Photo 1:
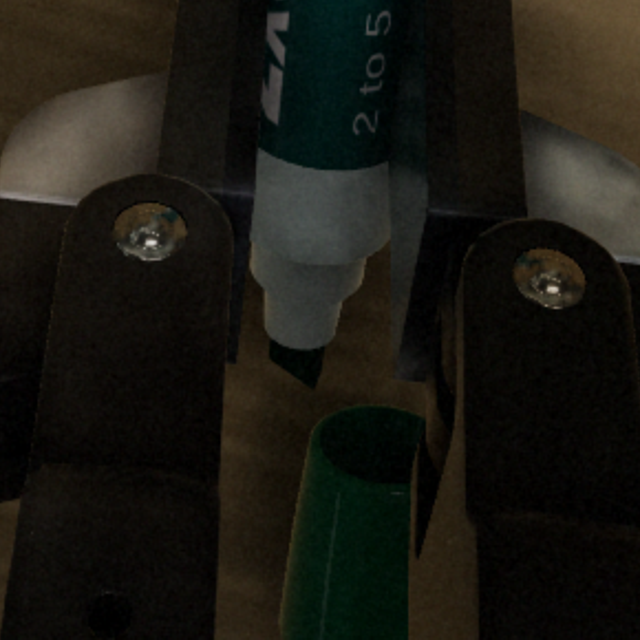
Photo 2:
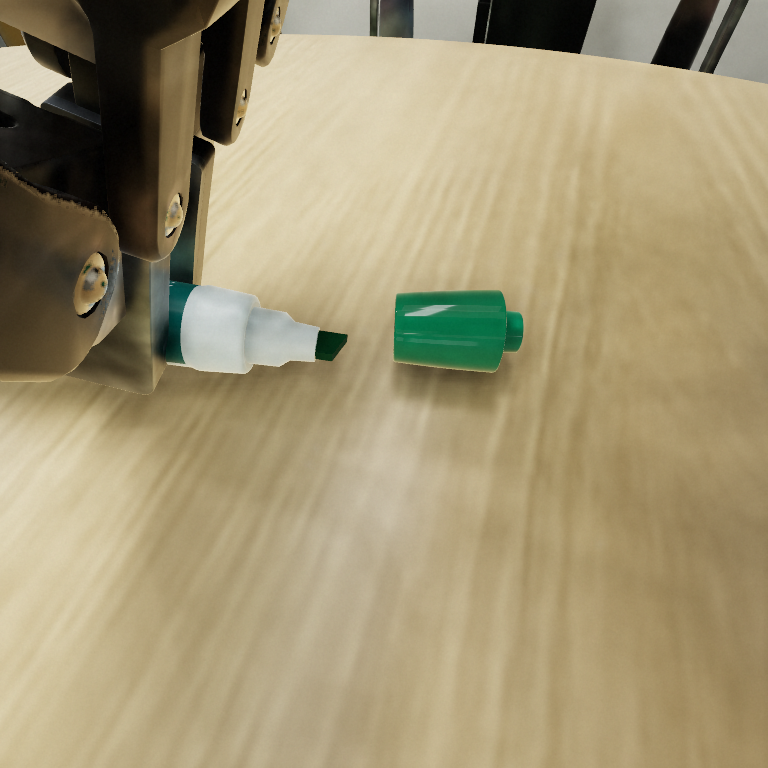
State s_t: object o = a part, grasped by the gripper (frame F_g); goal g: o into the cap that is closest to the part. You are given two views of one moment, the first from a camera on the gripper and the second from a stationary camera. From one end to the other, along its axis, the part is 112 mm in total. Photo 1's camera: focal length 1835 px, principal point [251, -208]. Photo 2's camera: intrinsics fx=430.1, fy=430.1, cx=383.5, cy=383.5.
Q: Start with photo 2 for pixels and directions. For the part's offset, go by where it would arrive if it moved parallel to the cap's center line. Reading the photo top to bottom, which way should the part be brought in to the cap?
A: Toward the top

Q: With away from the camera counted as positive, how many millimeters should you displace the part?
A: 9.3 mm

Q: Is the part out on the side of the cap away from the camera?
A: No

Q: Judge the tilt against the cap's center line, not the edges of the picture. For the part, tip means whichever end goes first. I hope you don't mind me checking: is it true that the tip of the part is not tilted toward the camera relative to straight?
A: Yes

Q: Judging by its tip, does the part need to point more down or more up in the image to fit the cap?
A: up

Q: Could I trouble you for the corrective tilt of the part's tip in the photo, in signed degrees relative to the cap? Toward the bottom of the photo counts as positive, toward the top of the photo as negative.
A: -6°

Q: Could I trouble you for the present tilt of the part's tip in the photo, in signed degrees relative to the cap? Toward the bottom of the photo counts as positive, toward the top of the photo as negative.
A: +6°
